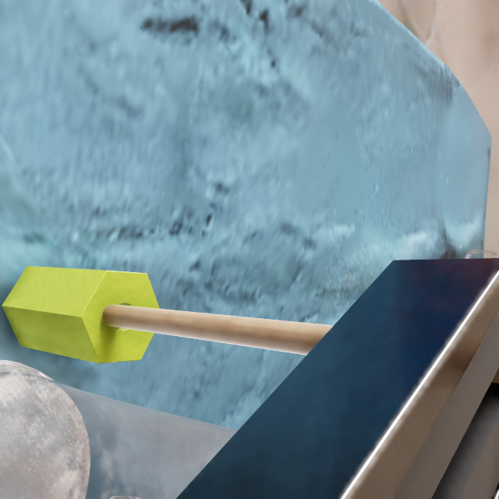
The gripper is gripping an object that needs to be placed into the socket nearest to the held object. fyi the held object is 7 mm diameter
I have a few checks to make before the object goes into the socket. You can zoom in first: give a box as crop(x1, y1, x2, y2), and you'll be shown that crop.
crop(60, 280, 170, 390)
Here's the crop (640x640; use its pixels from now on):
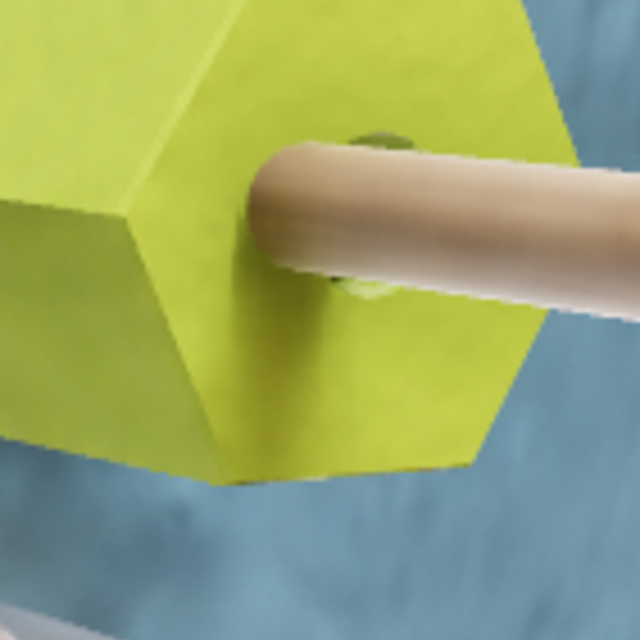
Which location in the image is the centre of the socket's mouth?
(376, 214)
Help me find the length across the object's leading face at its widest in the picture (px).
129 px
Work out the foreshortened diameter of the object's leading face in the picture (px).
111 px
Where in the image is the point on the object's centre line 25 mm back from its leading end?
(550, 236)
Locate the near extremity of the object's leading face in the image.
(240, 198)
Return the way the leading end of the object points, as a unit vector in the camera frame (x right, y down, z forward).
[-0.67, 0.02, 0.74]
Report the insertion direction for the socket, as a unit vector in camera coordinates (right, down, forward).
[-0.77, -0.01, 0.63]
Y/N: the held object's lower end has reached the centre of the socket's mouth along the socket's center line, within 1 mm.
Yes
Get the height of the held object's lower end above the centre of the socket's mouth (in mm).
0.7 mm
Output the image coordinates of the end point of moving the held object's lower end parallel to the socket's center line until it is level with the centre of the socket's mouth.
(289, 204)
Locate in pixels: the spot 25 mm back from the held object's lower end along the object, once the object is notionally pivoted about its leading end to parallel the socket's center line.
(609, 247)
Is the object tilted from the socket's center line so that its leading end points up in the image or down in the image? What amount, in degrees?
0 degrees
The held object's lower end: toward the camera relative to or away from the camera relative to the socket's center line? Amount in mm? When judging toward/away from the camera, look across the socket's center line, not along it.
Toward, 6.1 mm
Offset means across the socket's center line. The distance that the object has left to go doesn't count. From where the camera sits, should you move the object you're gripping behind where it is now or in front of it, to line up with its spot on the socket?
Behind
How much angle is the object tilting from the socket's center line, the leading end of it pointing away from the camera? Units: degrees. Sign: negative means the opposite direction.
9
